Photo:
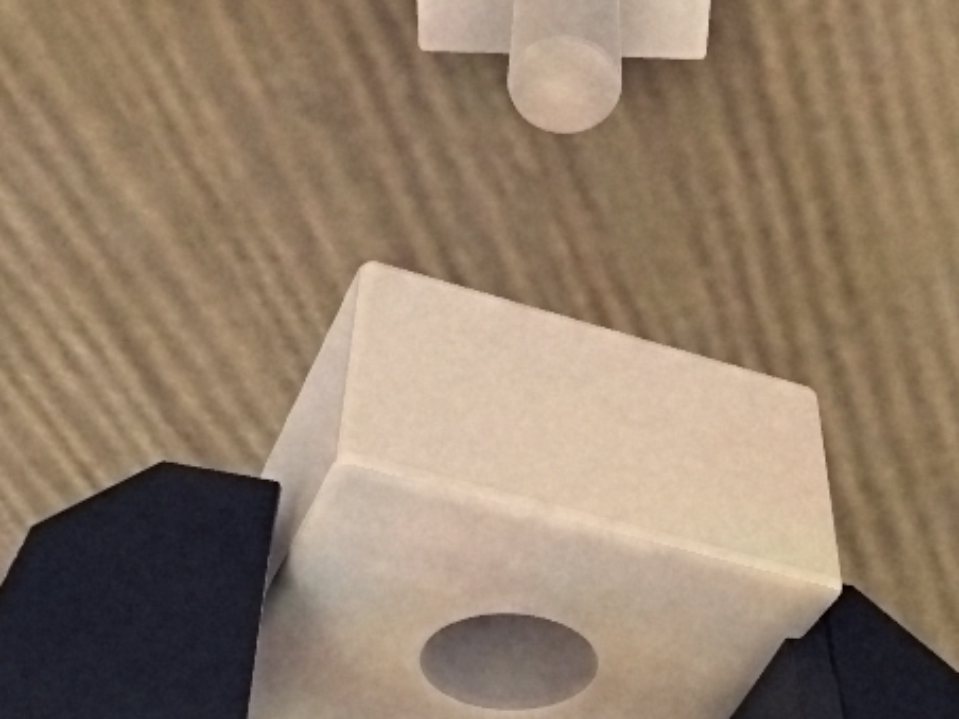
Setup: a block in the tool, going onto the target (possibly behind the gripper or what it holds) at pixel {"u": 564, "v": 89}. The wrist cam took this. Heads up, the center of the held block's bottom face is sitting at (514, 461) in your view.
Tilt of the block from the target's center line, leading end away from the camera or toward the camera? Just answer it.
toward
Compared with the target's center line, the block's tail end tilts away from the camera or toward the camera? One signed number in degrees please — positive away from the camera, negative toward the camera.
9.8
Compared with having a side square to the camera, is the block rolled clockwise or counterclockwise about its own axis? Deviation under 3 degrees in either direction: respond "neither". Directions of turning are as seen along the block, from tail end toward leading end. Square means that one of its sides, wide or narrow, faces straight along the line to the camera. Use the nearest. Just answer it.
clockwise
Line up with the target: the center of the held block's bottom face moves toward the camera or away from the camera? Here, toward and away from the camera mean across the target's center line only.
toward
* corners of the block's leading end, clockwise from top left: (358, 251), (827, 384), (636, 626), (232, 531)
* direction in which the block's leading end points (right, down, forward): [0.01, -0.70, 0.72]
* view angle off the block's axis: 51.8 degrees
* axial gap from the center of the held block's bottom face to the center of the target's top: 36 mm
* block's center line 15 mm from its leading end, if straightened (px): (504, 636)
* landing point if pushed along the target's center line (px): (530, 169)
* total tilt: 9.9 degrees
